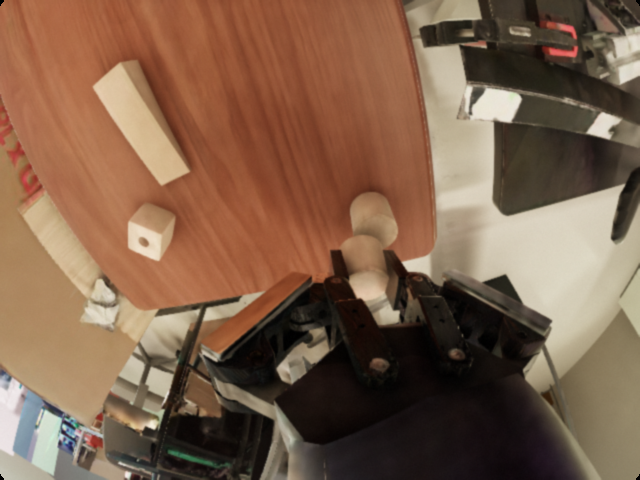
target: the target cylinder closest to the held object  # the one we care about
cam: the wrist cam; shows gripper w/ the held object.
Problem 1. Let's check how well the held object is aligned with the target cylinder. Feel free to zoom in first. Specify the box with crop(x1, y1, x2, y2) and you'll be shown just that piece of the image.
crop(300, 180, 450, 330)
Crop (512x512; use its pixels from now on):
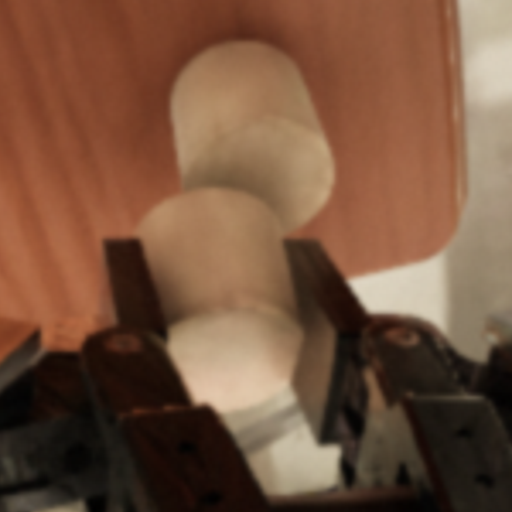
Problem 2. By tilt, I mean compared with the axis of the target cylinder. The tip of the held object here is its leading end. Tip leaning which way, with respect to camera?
Toward the camera.
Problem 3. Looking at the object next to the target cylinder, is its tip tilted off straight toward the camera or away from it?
Its tip is tilted off toward the camera.
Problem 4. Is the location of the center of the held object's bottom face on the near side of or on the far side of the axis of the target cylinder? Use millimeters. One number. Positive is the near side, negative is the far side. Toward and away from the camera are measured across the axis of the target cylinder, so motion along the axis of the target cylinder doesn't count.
-8.6
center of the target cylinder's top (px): (259, 184)
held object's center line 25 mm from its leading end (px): (223, 345)
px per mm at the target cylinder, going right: 5.3
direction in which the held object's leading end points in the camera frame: [-0.03, -0.67, 0.75]
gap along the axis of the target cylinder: 3.2 mm
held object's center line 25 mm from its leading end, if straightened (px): (221, 338)
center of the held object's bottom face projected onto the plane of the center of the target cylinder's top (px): (203, 233)
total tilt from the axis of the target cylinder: 4 degrees
